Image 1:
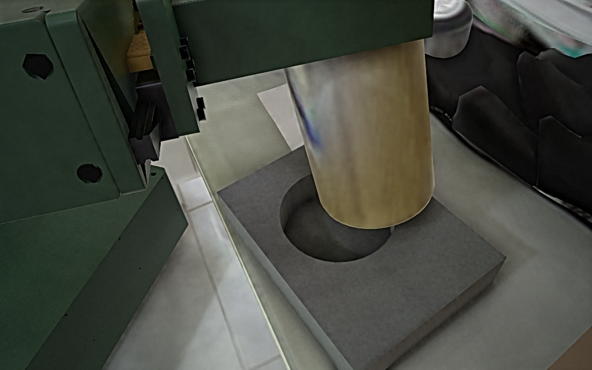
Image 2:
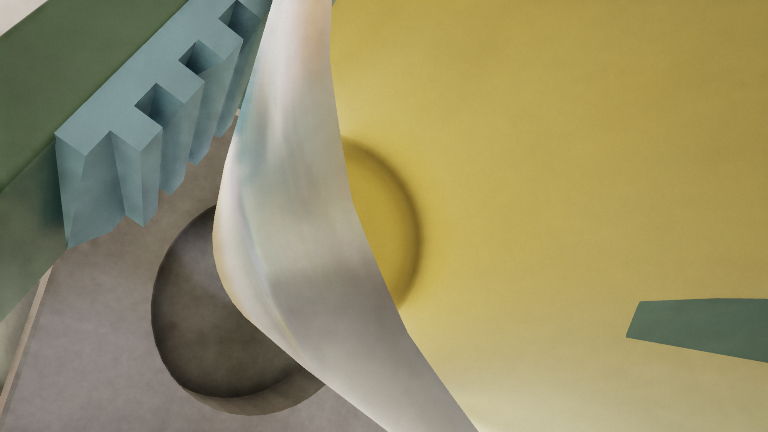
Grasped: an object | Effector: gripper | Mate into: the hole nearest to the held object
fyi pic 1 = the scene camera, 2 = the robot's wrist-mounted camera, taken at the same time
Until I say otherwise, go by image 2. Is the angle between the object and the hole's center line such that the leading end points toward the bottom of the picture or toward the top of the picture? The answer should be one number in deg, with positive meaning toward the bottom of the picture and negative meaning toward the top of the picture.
1
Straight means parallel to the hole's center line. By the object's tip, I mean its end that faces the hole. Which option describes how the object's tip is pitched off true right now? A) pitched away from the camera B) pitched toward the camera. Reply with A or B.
A
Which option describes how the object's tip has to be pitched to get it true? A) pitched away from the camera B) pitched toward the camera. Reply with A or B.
B
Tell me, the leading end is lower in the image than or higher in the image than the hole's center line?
higher
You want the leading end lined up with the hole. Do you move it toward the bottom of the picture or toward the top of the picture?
down
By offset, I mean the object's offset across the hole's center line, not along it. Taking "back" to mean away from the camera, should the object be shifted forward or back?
forward
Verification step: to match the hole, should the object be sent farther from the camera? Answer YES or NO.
NO
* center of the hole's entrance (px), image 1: (336, 211)
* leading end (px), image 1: (375, 191)
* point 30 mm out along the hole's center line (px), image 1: (336, 172)
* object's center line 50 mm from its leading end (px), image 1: (362, 104)
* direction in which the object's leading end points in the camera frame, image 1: [0.23, 0.77, 0.60]
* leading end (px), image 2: (322, 238)
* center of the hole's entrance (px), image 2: (268, 302)
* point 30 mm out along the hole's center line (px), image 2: (319, 312)
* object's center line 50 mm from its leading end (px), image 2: (383, 221)
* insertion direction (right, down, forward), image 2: [-0.56, 0.05, 0.83]
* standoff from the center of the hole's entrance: 8.2 mm
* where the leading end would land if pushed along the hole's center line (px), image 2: (308, 239)
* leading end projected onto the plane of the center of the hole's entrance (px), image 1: (374, 201)
